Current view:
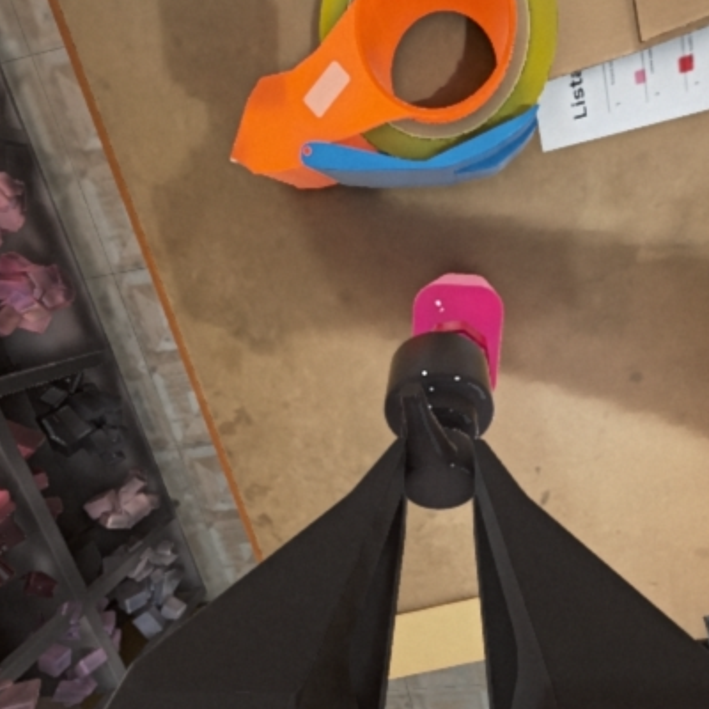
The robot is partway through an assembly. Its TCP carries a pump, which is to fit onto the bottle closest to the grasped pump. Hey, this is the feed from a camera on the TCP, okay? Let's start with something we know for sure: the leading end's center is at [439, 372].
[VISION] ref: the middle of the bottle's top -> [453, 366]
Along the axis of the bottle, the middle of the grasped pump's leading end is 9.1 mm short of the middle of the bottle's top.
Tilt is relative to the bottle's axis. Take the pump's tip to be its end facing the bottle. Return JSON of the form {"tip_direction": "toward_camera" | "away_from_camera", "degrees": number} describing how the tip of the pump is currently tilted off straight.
{"tip_direction": "toward_camera", "degrees": 20}
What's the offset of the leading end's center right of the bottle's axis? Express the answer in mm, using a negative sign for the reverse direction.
-4.5
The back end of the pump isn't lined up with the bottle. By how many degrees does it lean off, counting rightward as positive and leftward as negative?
+8°
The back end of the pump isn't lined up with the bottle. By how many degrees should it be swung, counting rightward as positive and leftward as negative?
-8°
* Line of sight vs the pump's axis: 38°
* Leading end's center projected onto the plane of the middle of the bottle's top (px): [440, 365]
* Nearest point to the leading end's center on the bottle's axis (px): [451, 373]
